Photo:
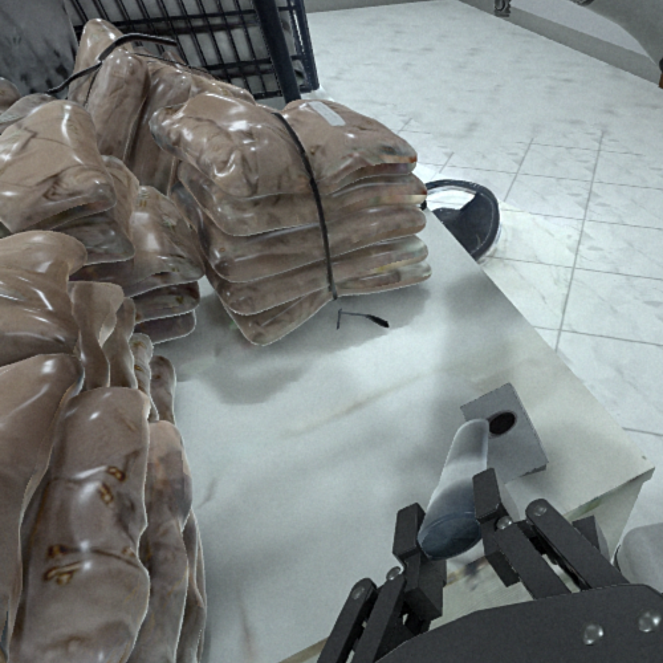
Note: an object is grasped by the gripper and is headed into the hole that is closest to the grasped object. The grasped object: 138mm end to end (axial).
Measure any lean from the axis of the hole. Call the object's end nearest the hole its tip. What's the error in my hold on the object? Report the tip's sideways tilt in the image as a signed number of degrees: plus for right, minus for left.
-5.3°
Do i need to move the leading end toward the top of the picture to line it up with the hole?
yes
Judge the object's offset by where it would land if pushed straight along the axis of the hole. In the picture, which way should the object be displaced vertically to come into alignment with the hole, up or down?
Up
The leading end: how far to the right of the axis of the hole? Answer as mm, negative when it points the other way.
-13
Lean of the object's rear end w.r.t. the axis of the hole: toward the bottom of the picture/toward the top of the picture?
down
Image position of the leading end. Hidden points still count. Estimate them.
[472, 429]
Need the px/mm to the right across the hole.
1.7
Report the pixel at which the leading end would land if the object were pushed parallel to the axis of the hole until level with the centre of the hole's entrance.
[475, 429]
